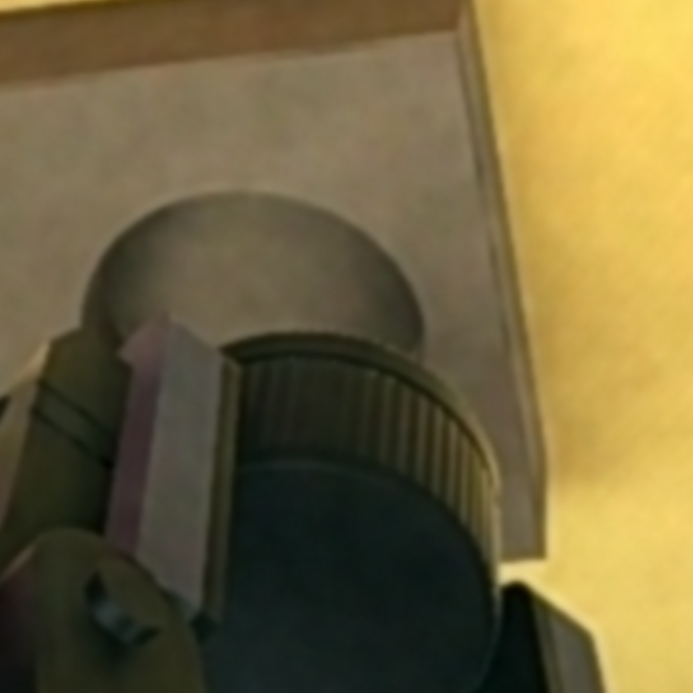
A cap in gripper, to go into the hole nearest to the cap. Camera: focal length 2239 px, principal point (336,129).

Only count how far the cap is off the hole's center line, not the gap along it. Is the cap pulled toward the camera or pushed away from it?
pulled
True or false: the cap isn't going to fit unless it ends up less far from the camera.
False
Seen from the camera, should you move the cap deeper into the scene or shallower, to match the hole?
Deeper
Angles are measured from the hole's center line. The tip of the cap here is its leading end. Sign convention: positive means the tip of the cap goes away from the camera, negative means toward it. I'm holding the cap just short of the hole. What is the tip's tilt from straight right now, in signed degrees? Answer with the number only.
3.0
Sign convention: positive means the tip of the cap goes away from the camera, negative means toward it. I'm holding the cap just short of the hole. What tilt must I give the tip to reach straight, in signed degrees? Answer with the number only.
-3.0
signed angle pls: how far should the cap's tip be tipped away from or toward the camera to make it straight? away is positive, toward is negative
-3.0°
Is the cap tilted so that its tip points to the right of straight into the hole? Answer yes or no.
no
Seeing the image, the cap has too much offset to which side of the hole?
The right
